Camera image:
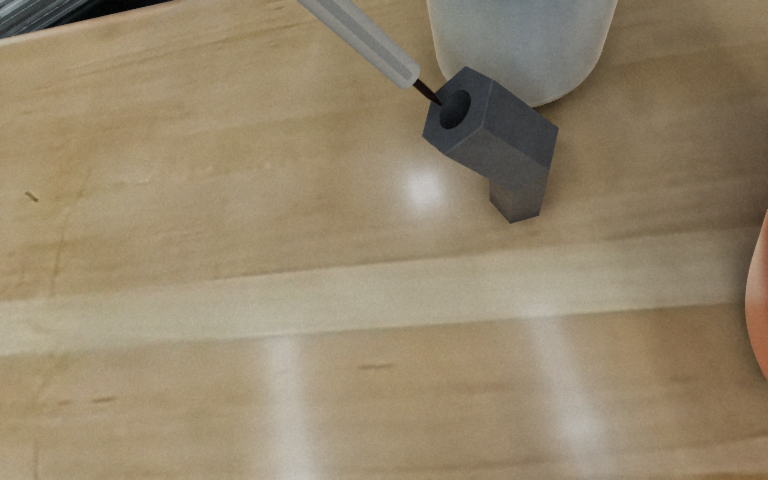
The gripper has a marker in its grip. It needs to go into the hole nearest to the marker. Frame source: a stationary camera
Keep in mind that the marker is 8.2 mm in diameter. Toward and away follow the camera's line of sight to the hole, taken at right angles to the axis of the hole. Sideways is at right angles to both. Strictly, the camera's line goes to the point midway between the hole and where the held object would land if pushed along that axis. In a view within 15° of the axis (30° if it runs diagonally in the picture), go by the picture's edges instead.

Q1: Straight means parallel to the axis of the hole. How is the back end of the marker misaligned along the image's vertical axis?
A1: Tilted up
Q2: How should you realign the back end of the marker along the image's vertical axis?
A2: Tilt it down
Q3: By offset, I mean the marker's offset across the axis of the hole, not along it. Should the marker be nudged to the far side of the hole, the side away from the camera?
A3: No
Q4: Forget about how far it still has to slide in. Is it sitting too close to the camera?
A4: No
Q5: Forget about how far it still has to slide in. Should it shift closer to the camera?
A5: Yes
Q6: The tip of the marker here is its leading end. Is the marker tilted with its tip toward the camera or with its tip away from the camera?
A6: It's tilted 5° with its tip away from the camera.
